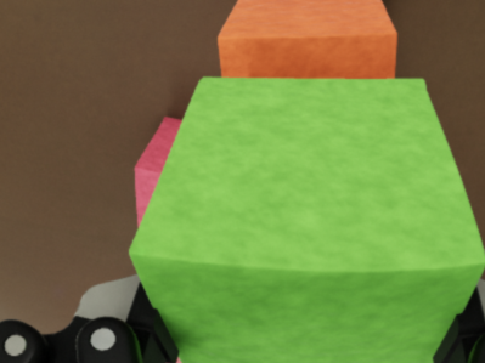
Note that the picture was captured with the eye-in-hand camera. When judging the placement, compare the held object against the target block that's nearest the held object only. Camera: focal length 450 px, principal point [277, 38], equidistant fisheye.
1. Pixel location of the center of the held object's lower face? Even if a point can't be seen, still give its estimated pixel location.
[312, 163]
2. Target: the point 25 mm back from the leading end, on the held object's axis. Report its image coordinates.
[310, 223]
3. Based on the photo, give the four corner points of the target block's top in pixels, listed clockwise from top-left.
[215, 37], [398, 32], [388, 178], [233, 181]
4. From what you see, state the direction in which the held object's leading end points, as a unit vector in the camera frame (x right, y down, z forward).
[0.08, -0.43, 0.90]
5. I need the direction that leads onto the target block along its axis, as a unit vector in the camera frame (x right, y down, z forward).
[0.07, -0.36, 0.93]
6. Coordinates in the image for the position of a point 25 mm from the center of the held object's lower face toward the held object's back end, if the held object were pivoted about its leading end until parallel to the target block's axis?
[311, 219]
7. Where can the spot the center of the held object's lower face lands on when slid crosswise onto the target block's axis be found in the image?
[308, 162]
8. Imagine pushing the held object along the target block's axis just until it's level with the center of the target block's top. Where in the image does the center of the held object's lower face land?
[312, 115]
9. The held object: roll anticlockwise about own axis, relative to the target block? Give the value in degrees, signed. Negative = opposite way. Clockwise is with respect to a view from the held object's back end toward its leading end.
-1.4
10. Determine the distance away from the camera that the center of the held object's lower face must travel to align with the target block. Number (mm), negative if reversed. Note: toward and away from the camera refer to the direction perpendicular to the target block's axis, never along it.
-0.1
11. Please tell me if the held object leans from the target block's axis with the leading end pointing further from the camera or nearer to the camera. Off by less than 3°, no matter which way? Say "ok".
Nearer
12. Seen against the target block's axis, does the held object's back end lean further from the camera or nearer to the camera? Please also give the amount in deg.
Further, 4.3°
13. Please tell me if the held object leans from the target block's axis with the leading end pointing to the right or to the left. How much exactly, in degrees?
Right, 1.0°
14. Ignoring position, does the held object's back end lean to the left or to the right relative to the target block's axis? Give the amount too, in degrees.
Left, 1.0°
